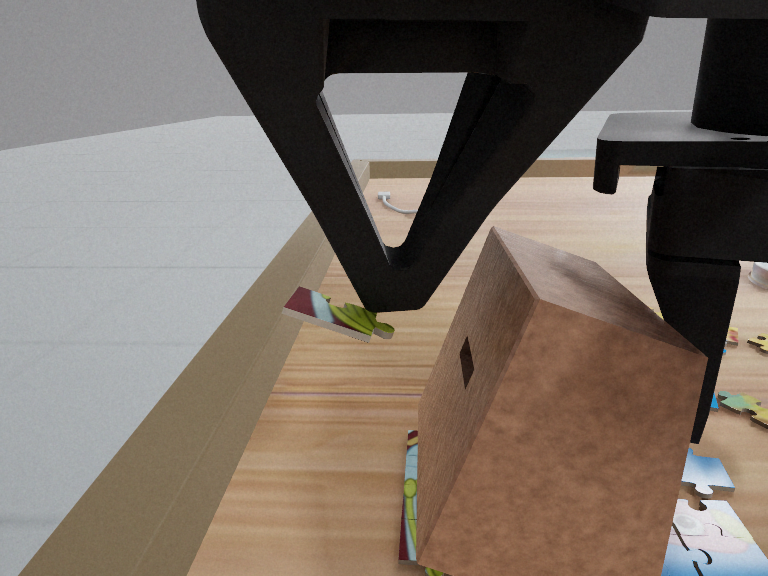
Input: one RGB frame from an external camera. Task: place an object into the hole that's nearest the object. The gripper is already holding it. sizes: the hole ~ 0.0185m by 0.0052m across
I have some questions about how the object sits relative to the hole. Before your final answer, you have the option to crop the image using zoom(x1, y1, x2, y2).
zoom(210, 200, 510, 500)
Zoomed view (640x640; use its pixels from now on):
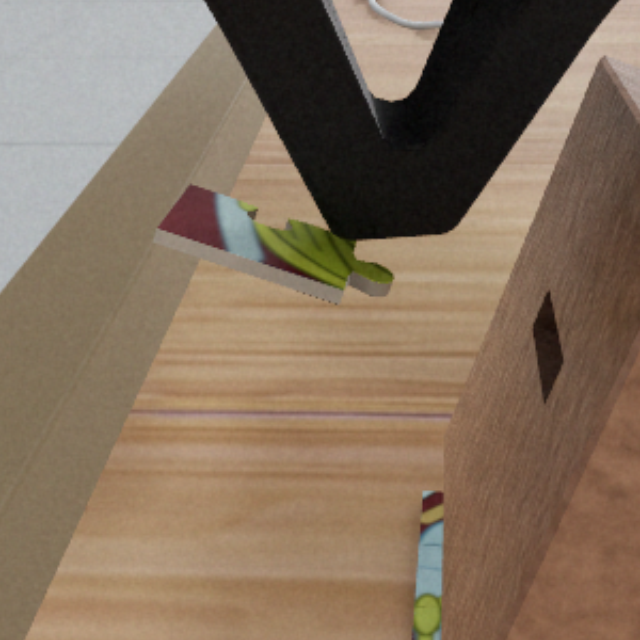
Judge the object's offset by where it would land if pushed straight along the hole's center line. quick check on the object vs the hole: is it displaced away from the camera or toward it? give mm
away from the camera, 4.7 mm
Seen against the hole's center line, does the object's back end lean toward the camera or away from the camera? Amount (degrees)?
1° away
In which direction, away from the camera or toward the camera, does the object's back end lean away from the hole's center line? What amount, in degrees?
1° away
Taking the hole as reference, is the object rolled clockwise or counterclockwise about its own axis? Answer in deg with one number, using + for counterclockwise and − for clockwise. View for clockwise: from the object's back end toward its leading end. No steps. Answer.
0
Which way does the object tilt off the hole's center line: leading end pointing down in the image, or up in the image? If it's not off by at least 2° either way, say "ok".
ok
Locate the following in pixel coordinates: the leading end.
(391, 285)
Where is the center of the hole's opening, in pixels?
(546, 343)
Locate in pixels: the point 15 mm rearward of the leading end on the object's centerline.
(260, 241)
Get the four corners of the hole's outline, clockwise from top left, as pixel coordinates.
(549, 287), (563, 361), (544, 405), (532, 327)
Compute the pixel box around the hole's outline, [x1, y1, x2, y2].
[532, 287, 563, 405]
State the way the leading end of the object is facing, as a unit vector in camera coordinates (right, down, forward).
[0.95, 0.32, 0.03]
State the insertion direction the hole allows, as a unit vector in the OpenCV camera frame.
[0.94, 0.33, 0.04]
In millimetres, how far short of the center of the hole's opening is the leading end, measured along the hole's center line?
17.1 mm
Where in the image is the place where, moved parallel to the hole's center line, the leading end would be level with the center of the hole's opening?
(539, 335)
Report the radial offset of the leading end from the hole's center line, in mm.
4.7
